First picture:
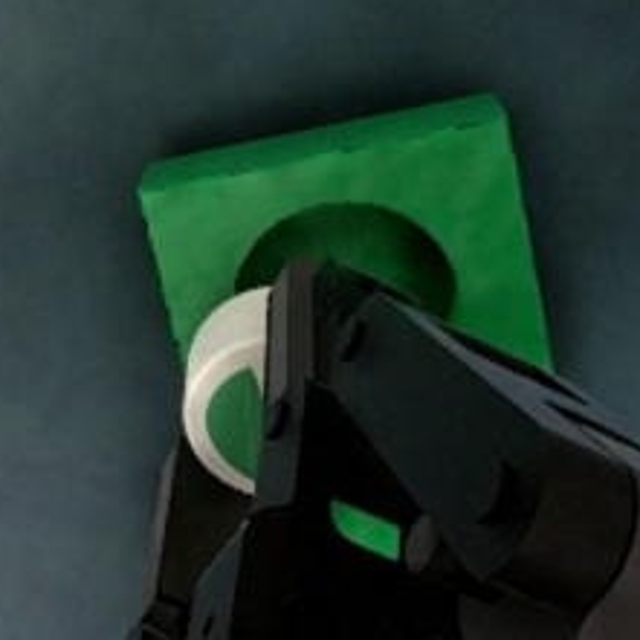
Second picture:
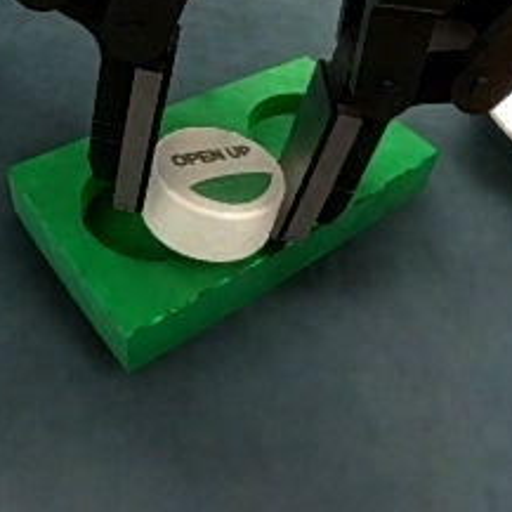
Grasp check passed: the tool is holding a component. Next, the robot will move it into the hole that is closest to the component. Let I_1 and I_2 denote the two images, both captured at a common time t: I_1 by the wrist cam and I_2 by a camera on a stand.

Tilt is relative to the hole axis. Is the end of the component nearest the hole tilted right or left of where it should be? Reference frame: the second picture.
left

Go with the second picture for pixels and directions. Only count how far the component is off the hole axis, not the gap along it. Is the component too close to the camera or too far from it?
Too close

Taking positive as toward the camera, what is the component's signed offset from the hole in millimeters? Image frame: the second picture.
+4 mm

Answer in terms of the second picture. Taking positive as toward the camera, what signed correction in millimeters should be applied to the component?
-4 mm

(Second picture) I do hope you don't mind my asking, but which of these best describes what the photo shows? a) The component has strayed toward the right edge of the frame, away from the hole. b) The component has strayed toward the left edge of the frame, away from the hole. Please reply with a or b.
a

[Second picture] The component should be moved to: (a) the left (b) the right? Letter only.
a

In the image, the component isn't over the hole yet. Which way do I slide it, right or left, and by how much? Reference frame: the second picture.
Left, 13 mm

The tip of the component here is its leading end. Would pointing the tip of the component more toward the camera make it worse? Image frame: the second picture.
Yes

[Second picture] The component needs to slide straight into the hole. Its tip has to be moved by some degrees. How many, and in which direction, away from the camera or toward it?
4 degrees, away from the camera.
